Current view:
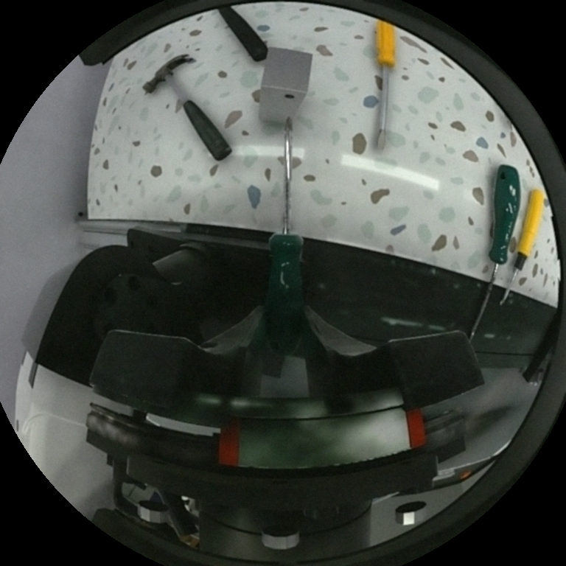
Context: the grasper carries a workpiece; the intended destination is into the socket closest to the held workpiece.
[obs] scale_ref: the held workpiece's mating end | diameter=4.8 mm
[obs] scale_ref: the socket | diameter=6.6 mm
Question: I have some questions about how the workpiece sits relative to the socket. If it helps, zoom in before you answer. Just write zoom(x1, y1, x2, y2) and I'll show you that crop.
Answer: zoom(230, 50, 340, 160)
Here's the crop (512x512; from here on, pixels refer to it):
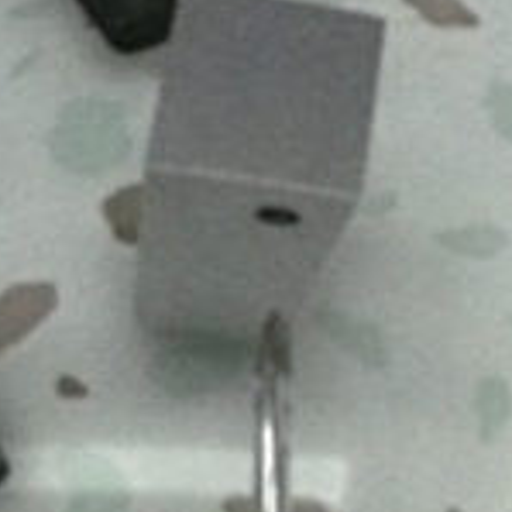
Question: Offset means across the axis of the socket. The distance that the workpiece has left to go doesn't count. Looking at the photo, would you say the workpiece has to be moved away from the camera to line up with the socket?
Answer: Yes
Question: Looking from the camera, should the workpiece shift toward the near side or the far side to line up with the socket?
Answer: Far side
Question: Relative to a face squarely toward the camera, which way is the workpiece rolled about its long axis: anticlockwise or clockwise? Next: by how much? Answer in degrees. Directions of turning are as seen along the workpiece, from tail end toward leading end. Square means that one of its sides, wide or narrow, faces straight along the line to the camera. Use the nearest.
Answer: Unclear from this view: probably between 18° clockwise and 25° anticlockwise. I'd look again from closer, or from another side.
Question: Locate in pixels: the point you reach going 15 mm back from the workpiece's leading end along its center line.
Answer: (273,411)
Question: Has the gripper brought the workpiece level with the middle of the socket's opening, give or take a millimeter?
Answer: no
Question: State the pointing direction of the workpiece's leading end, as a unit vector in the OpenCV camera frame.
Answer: [0.02, -0.93, -0.37]
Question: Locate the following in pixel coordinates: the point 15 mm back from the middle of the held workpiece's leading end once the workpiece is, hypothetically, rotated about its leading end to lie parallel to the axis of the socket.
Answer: (260,411)
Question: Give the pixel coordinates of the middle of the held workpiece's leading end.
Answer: (275,309)
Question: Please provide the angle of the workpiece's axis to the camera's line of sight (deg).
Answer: 66°
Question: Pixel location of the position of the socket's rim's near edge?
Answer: (279,206)
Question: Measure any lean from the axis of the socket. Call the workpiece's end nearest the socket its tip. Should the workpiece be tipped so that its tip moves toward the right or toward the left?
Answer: Its tip should move toward the right.
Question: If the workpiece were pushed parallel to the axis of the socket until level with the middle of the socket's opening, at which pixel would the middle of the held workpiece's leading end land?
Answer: (290,205)
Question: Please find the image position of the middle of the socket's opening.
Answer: (277,216)
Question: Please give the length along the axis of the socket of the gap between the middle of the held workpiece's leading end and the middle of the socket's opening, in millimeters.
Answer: 17 mm
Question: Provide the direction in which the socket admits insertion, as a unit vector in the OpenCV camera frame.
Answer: [0.12, -0.91, -0.39]
